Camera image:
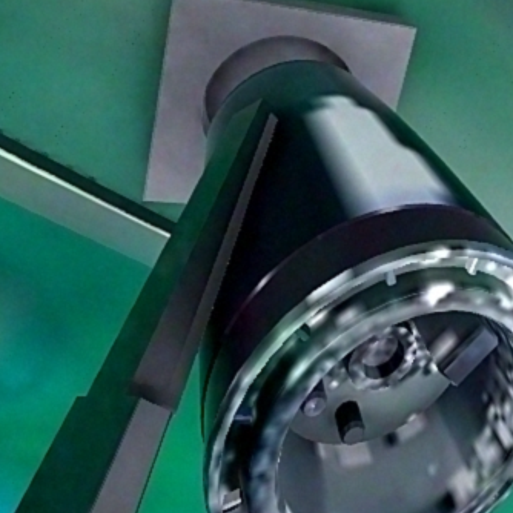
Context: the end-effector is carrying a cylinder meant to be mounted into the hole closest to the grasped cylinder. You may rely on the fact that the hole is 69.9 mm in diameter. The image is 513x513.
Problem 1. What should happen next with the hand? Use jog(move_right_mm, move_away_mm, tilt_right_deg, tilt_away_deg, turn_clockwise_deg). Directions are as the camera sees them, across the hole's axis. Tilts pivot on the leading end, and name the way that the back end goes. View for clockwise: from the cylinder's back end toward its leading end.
jog(-3.6, -2.2, -6, 2, 0)
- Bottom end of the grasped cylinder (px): [297, 144]
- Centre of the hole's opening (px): [282, 111]
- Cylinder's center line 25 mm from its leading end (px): [313, 184]
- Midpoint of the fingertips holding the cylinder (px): [350, 194]
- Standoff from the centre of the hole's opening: 24.3 mm
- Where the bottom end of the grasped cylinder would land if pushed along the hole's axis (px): [291, 114]
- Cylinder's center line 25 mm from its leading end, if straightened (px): [306, 187]
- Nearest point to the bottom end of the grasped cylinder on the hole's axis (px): [287, 141]
